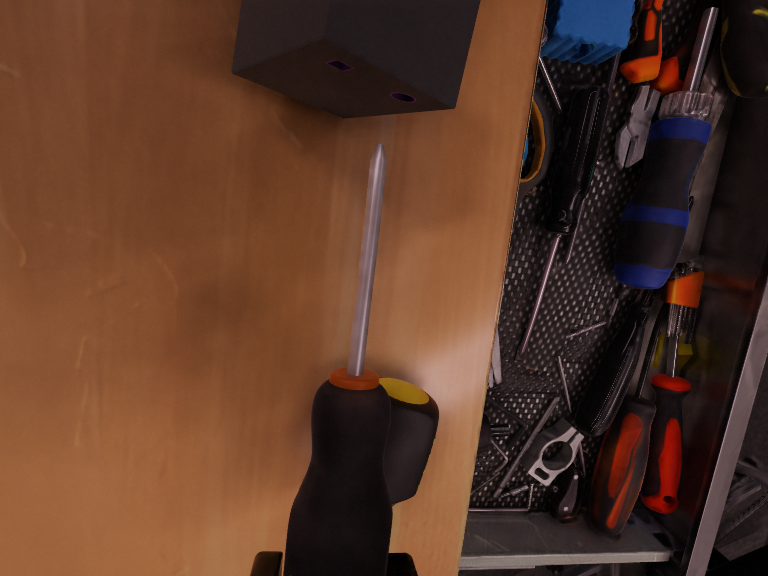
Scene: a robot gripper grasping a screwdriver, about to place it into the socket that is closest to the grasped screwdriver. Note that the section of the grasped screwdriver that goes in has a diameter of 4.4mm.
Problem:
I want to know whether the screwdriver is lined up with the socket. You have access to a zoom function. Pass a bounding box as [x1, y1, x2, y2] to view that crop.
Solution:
[270, 40, 490, 260]
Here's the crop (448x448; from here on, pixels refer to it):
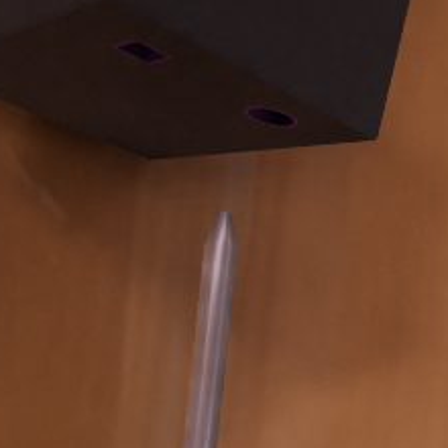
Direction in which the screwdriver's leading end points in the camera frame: [0.11, -0.99, -0.06]
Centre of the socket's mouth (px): [271, 117]
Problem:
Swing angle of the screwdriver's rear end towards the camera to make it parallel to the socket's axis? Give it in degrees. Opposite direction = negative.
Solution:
-7
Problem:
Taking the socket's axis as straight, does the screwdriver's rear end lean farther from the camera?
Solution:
No
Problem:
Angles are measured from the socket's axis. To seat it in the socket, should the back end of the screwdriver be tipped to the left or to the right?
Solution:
left
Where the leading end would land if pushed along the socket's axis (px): [248, 99]
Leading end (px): [224, 212]
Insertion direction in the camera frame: [0.21, -0.96, -0.16]
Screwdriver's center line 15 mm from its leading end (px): [212, 329]
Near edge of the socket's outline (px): [272, 110]
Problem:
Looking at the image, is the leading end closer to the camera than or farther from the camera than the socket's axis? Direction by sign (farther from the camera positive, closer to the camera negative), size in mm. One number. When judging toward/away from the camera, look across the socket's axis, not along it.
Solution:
-5.1
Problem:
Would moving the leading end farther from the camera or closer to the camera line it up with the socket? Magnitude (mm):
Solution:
5.1 mm farther
